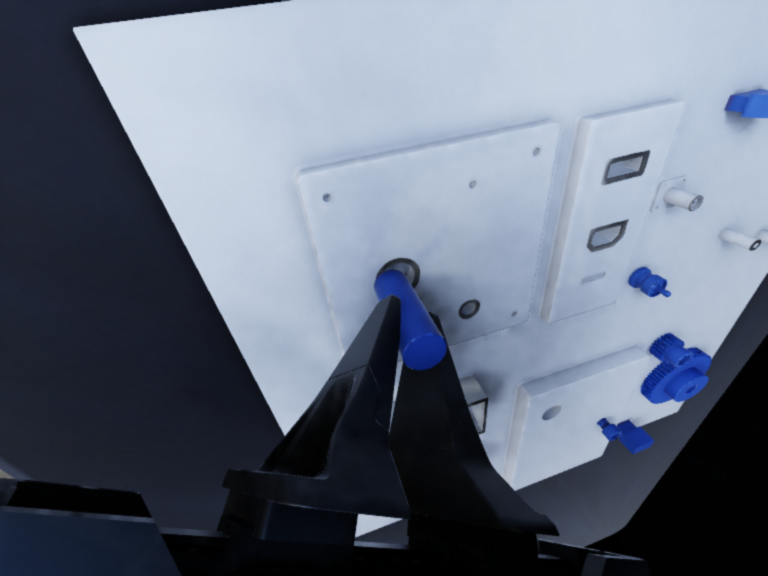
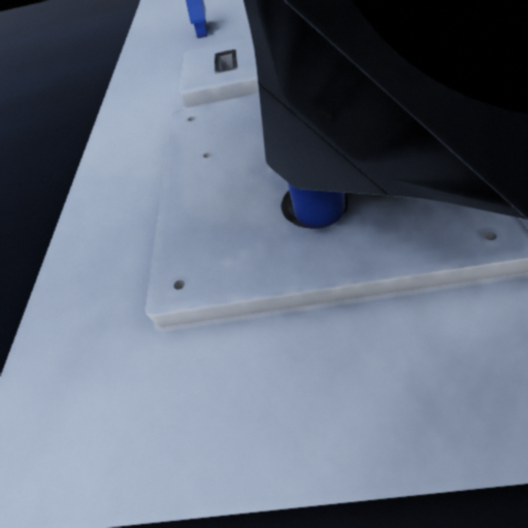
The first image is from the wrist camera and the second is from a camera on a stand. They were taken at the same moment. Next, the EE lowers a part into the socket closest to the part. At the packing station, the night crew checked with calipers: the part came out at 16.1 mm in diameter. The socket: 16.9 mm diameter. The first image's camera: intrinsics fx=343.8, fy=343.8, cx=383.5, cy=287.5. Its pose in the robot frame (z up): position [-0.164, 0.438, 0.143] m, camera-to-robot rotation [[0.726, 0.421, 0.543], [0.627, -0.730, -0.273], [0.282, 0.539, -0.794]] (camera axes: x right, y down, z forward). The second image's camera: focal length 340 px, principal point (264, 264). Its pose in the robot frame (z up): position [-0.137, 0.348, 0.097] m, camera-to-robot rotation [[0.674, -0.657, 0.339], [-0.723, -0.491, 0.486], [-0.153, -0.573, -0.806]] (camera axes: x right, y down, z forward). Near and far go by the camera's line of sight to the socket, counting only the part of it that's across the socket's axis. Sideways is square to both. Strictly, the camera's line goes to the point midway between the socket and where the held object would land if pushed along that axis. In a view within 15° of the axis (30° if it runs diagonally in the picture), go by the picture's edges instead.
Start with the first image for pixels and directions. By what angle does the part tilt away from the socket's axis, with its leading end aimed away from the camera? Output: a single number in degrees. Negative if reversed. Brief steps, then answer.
If it were straight, the part would be seen about 37° from end-on
It's seen about 32° from end-on
Its tail end leans 37 - 32 = 5° nearer to the camera, so its leading end points further from the camera
So: +5

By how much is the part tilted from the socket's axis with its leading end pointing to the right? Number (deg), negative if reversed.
+1

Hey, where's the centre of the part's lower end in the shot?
(390, 284)

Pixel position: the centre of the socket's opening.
(398, 278)

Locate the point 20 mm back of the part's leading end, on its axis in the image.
(402, 307)

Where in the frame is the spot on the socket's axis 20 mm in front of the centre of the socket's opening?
(412, 303)

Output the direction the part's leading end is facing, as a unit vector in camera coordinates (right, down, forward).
[-0.22, -0.49, 0.85]

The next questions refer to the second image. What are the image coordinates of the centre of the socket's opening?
(314, 203)

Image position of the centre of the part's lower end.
(319, 208)

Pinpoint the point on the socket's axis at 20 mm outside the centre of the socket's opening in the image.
(311, 153)

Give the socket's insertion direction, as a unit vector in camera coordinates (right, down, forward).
[0.15, 0.57, 0.81]

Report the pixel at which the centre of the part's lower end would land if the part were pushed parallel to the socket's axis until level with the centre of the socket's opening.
(319, 211)

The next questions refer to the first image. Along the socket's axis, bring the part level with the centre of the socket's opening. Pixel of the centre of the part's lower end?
(389, 282)

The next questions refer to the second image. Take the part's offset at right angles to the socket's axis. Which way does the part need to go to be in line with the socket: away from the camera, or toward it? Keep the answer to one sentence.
It needs to go away from the camera.

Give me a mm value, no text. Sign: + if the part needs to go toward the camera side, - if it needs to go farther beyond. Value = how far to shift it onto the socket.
-4.0
